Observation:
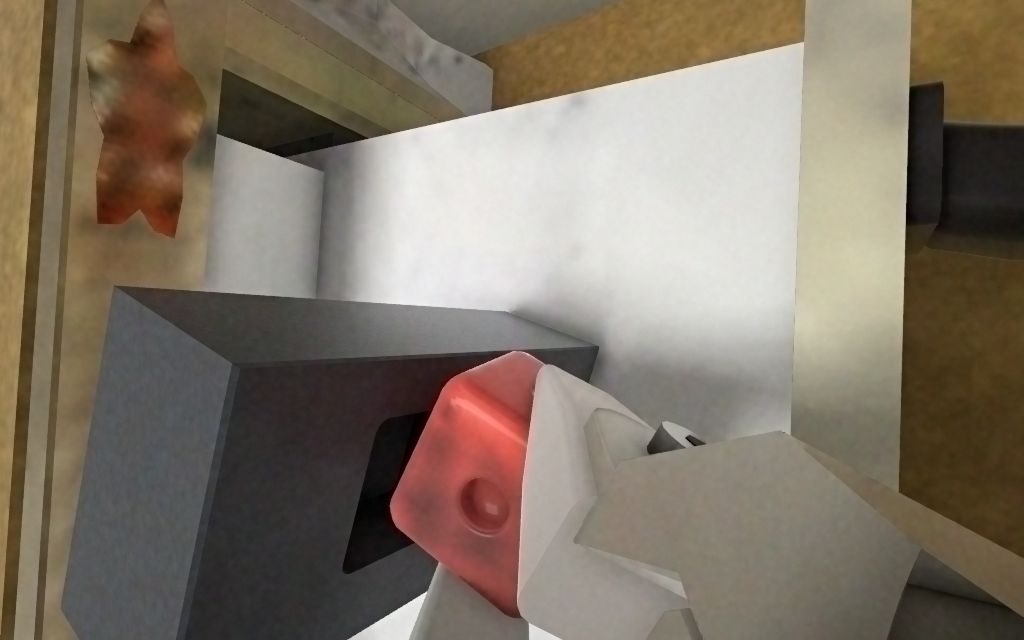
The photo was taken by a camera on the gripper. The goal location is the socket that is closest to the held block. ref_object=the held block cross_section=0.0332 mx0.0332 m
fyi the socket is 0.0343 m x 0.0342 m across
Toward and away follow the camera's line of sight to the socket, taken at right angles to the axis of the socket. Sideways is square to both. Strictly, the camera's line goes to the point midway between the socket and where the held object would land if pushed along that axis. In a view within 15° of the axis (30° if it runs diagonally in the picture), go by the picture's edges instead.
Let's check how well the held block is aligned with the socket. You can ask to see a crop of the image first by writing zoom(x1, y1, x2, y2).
zoom(30, 10, 660, 640)
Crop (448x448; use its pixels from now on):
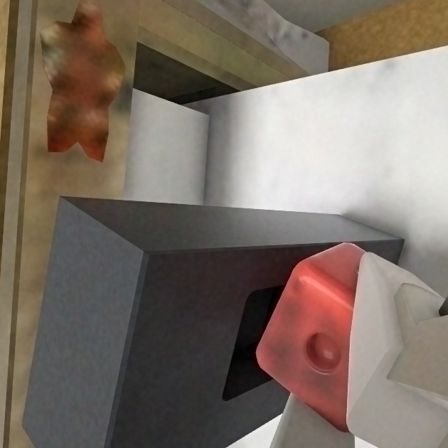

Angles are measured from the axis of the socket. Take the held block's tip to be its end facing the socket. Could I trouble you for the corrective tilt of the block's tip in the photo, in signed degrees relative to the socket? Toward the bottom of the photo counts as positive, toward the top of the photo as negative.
+5°

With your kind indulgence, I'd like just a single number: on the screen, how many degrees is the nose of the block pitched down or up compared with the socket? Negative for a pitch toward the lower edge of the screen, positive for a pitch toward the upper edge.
+5°

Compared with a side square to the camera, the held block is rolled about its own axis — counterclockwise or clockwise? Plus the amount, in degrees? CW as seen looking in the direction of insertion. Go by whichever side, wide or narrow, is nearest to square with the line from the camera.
Counterclockwise, 30°

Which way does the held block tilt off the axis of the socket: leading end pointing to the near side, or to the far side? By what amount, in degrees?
Near side, 16°

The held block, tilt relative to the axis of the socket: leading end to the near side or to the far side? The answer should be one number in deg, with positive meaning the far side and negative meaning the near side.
-16

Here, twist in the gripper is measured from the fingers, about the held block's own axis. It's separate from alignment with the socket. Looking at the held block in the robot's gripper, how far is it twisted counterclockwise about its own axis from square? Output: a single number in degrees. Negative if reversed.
7

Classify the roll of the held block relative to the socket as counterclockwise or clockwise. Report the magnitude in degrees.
Counterclockwise, 3°

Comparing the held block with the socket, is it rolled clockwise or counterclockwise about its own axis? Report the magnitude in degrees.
Counterclockwise, 3°

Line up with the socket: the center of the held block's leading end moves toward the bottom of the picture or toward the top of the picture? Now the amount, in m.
Down, 0.014 m

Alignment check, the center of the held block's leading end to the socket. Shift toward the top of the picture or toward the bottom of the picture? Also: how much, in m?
Down, 0.014 m

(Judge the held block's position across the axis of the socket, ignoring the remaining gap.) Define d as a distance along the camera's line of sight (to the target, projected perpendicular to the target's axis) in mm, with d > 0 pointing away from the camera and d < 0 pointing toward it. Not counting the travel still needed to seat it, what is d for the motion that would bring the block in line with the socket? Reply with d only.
10

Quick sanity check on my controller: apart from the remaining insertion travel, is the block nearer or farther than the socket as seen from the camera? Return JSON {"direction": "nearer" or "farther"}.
{"direction": "nearer"}

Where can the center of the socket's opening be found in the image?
[276, 334]

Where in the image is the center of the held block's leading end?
[301, 293]

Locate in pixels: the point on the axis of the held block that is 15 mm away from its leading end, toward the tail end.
[343, 323]

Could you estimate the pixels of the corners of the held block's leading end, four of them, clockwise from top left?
[294, 258], [346, 238], [306, 318], [247, 360]

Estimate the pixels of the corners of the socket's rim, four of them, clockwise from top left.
[248, 291], [323, 277], [297, 367], [219, 404]

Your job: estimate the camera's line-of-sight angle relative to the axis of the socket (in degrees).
58°

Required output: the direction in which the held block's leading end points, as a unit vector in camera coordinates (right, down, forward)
[-0.82, -0.50, 0.29]

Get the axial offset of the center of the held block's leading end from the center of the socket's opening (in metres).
0.006 m

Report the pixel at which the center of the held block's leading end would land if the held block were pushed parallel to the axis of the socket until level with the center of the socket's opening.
[285, 285]
